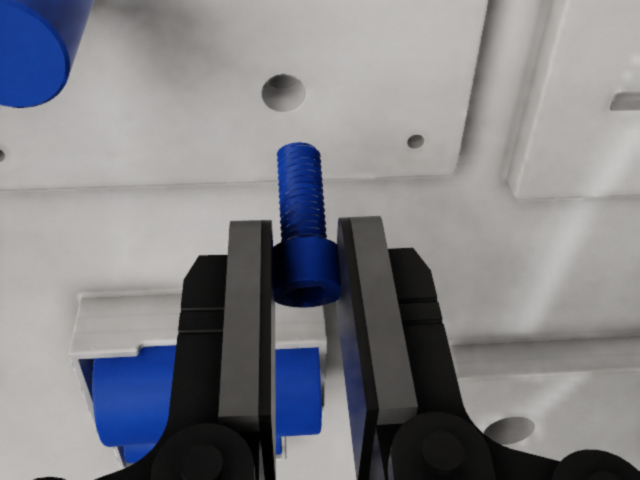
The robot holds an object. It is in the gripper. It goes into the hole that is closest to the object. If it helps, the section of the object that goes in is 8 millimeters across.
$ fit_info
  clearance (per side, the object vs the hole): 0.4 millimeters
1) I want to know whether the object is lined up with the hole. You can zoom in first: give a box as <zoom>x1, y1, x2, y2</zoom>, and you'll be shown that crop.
<zoom>170, 10, 470, 310</zoom>
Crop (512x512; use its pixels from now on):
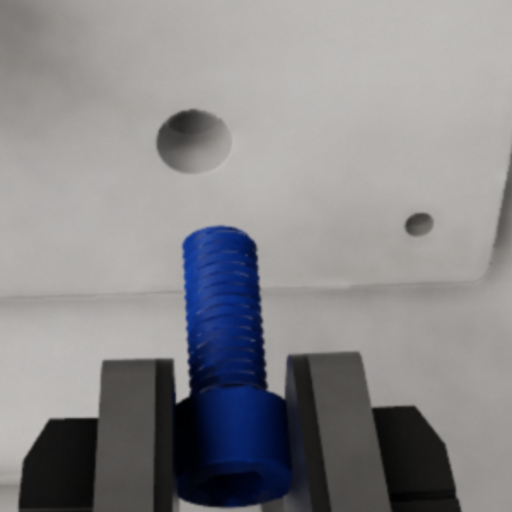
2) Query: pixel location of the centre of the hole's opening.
(194, 143)
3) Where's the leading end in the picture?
(219, 245)
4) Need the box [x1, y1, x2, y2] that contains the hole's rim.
[157, 110, 231, 174]
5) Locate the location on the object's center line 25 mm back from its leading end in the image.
(232, 456)
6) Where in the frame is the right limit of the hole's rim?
(231, 140)
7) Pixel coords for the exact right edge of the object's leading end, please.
(256, 243)
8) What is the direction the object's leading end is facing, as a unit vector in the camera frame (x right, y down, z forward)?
[-0.07, -0.89, 0.44]
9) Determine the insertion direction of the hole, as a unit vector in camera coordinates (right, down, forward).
[-0.08, -0.69, 0.72]
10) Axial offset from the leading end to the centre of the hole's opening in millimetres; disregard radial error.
20.7 mm
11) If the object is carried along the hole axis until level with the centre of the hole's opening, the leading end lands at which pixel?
(210, 142)
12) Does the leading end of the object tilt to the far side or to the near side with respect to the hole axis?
Near side
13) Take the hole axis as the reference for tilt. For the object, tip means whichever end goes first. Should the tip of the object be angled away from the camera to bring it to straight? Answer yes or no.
yes
